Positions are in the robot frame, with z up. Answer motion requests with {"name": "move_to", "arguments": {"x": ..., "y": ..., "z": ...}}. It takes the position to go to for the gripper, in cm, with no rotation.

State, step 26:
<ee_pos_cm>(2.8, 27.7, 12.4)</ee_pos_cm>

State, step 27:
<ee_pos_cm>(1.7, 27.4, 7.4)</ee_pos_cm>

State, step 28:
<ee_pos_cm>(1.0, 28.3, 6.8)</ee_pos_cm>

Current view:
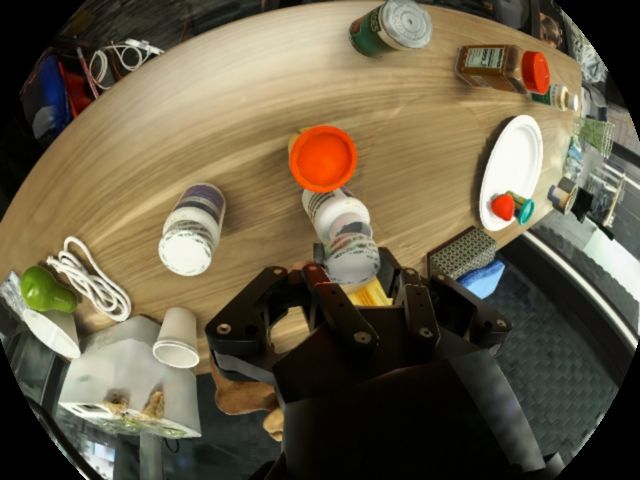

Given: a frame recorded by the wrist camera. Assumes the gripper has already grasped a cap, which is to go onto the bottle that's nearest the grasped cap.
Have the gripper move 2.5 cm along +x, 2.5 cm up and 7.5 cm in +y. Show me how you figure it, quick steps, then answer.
Now at (1.0, 28.3, 6.8)
Move by (2.5, 7.5, 2.5)
x: 1.0 + 2.5 = 3.5
y: 28.3 + 7.5 = 35.8
z: 6.8 + 2.5 = 9.3
Final answer: {"name": "move_to", "arguments": {"x": 3.5, "y": 35.8, "z": 9.3}}

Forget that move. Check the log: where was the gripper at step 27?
(1.7, 27.4, 7.4)

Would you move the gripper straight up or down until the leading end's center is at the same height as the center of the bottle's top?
{"name": "move_to", "arguments": {"x": 1.0, "y": 28.3, "z": 6.1}}
